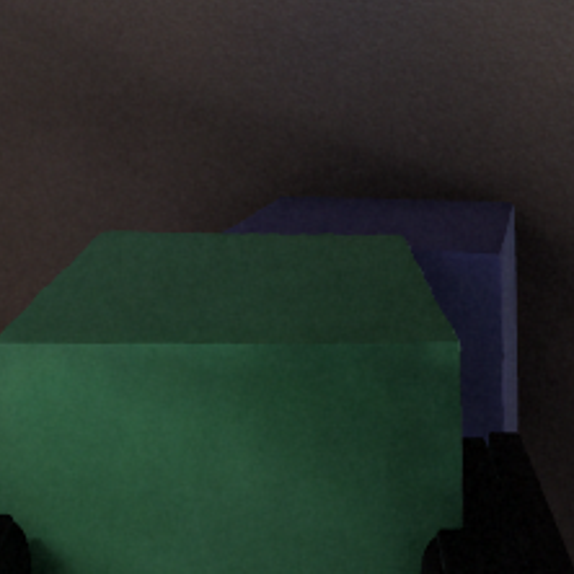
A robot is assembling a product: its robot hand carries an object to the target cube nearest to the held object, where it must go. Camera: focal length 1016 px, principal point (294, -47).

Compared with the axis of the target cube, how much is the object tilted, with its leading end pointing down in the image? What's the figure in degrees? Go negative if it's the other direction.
-2
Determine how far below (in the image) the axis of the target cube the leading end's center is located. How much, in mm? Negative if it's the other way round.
-5.5
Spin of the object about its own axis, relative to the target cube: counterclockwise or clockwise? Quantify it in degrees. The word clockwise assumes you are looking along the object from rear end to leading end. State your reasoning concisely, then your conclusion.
Across its leading end, its midline runs from (97, 390) to (406, 391)
Matched to the target cube, that would run from (97, 390) to (406, 390)
So it's rolled about 0°
So: 0 degrees
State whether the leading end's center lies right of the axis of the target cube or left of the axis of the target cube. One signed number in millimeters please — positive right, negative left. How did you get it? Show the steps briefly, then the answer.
Leading end at (252, 390), target cube at (349, 402)
Gap along the axis ≈ 13.5 mm
Pushed straight on, it lands at (271, 367)
Its miss has a component of 78.5 px left
Scale that way ≈ 4.99 px/mm
Offset = 78.5 / 4.99 = 15.7 mm
So: -15.7
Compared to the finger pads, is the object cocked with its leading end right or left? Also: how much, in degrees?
0 degrees
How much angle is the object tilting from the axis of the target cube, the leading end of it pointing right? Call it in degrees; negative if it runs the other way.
-13
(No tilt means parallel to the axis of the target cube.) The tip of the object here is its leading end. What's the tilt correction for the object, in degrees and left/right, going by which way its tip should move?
13° right
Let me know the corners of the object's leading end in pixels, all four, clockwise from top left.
(98, 229), (405, 230), (407, 554), (97, 552)
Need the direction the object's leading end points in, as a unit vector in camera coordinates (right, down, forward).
[0.01, 0.04, 1.00]
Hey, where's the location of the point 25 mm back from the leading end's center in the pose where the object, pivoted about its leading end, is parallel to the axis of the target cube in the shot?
(208, 444)
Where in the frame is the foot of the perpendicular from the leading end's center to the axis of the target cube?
(335, 429)
